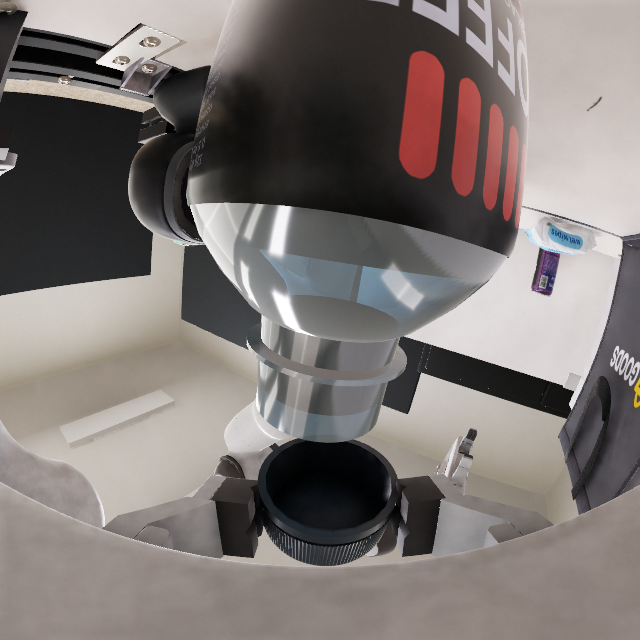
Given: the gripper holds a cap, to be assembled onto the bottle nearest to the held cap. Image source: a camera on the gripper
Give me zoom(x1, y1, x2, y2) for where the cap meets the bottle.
zoom(180, 280, 480, 580)
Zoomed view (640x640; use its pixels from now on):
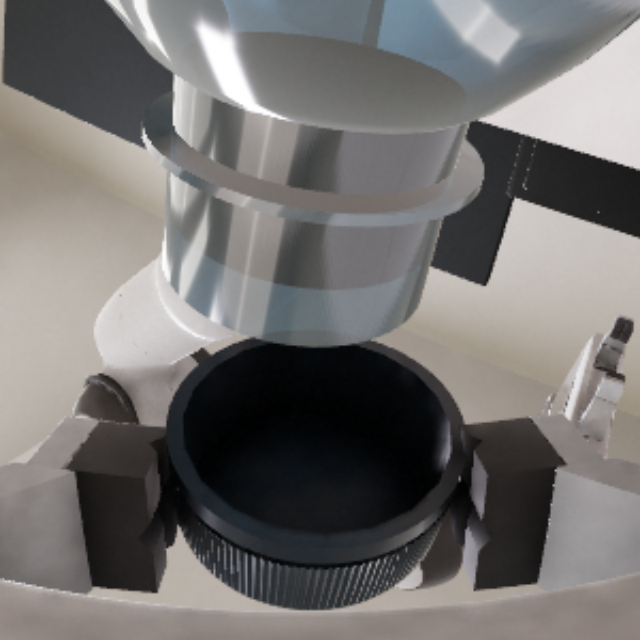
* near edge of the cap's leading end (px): [297, 547]
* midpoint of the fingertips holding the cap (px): [314, 469]
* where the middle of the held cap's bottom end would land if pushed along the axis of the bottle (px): [346, 307]

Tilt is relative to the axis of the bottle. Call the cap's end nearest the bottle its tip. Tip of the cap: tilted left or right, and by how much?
Left by 4°

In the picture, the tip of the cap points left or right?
left

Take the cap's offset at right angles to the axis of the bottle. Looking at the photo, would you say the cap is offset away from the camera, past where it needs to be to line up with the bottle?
No

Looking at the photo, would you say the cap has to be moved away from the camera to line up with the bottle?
Yes

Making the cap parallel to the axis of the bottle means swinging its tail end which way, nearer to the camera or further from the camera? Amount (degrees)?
nearer, 4 degrees
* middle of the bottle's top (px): [293, 263]
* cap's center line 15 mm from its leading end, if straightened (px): [300, 492]
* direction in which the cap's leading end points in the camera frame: [0.06, -0.94, -0.33]
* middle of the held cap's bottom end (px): [318, 423]
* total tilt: 6 degrees
